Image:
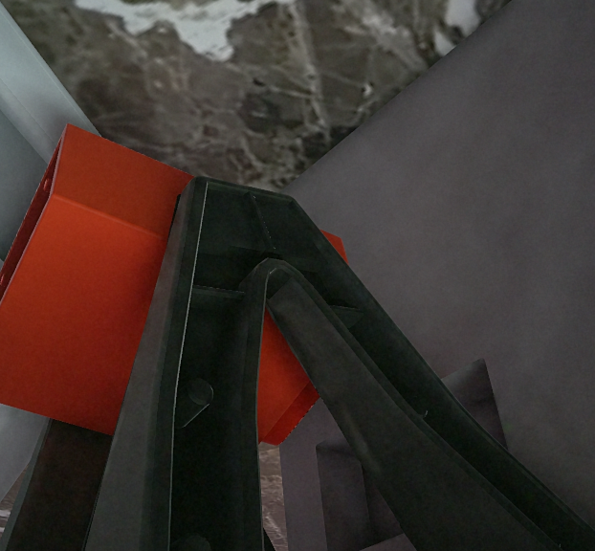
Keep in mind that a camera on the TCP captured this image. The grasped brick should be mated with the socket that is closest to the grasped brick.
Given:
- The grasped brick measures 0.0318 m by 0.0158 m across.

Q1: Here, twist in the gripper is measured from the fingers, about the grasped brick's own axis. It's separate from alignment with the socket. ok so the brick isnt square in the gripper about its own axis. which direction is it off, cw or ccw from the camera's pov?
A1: ccw
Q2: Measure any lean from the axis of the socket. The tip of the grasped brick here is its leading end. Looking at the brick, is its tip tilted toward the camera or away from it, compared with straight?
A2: toward
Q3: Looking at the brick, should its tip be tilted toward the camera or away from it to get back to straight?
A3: away
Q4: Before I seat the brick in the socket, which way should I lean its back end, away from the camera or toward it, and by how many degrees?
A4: Toward the camera, by 13 degrees.
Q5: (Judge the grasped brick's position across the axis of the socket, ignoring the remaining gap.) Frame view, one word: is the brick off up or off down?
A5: up
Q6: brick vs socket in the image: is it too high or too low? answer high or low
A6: high
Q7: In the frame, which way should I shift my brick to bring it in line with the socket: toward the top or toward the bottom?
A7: bottom
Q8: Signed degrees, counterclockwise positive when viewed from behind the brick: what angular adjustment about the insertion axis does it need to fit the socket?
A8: -14
